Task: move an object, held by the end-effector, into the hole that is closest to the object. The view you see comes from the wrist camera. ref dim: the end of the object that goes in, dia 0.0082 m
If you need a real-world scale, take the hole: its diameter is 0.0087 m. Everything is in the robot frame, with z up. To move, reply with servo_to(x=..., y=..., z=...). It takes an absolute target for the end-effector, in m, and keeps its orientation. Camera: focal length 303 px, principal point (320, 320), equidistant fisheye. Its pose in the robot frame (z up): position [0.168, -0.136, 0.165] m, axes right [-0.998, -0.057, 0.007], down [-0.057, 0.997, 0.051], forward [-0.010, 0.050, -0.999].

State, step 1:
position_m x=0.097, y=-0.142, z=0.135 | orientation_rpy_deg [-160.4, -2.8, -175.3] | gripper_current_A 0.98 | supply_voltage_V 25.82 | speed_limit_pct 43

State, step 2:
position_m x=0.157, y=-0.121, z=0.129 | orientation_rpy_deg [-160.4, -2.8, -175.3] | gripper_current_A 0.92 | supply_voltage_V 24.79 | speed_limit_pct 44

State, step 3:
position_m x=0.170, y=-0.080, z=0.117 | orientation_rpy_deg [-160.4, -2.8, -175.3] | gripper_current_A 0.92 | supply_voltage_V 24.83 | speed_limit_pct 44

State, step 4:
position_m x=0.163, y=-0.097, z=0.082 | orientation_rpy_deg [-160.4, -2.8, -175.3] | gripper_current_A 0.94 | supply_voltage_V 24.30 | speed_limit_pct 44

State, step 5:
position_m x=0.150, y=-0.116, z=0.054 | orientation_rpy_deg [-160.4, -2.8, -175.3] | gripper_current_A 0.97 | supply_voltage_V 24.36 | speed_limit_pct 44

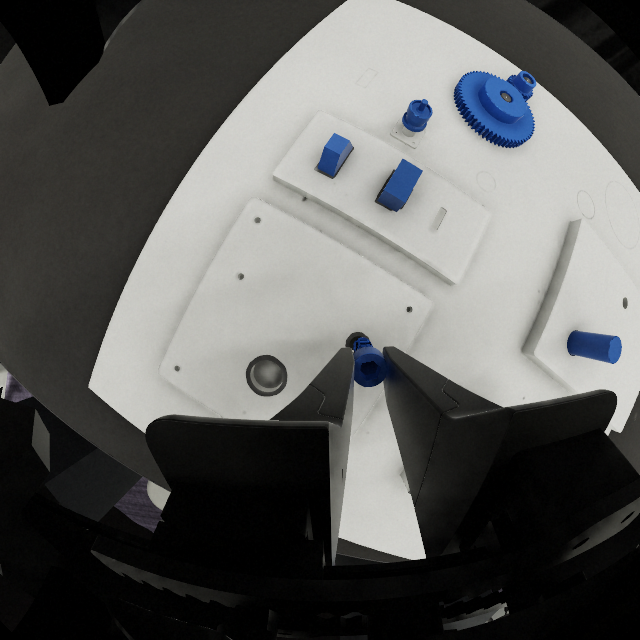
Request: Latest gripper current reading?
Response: 0.97 A

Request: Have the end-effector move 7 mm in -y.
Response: servo_to(x=0.150, y=-0.123, z=0.054)

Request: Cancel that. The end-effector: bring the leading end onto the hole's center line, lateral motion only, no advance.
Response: servo_to(x=0.149, y=-0.114, z=0.054)
